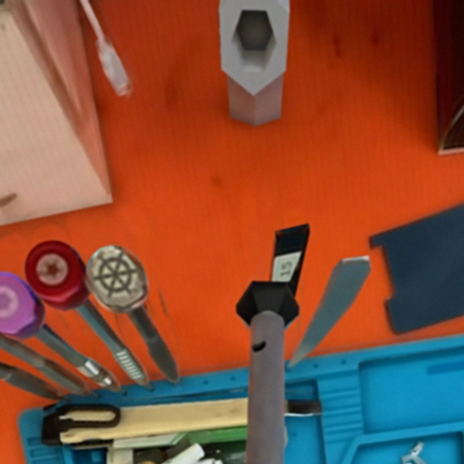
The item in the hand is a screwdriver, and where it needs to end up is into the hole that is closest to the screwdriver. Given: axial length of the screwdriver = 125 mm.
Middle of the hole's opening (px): (253, 42)
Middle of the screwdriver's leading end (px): (267, 302)
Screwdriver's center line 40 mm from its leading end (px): (265, 447)
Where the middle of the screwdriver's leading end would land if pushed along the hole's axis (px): (271, 43)

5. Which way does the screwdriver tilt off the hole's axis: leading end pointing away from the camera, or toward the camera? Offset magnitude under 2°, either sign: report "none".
Toward
